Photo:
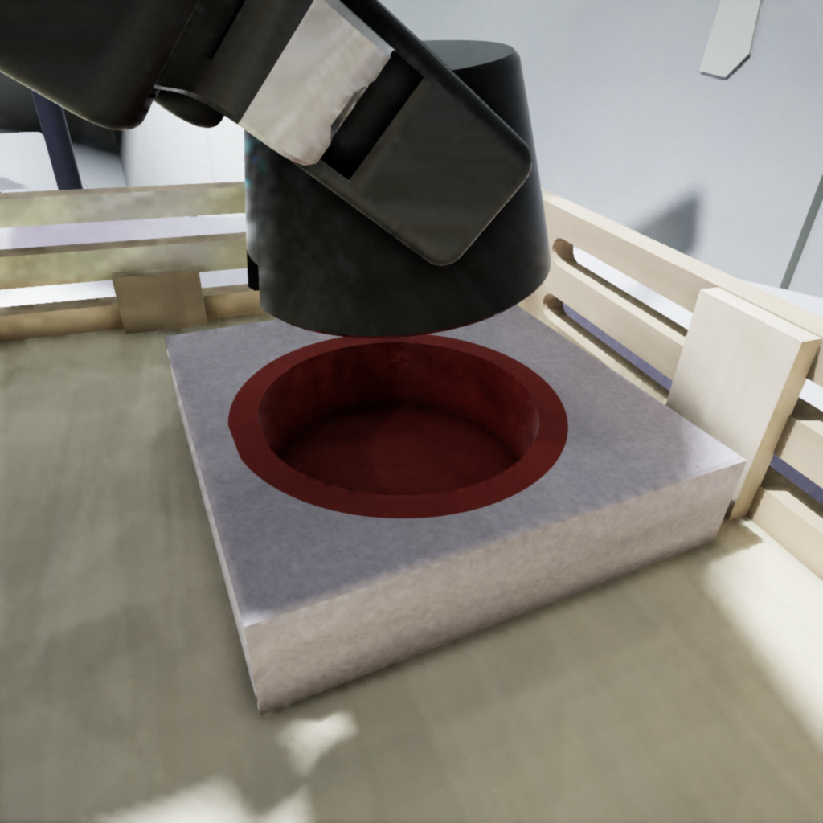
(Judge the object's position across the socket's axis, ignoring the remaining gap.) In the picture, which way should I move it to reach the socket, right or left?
right
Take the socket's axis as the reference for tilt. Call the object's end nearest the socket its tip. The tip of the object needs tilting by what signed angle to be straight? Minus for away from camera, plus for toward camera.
+4°
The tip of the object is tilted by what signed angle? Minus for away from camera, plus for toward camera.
-4°
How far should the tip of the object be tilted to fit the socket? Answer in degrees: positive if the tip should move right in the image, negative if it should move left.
-6°
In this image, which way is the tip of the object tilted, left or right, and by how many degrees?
Right, 6 degrees
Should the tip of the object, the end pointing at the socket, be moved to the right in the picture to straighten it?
No
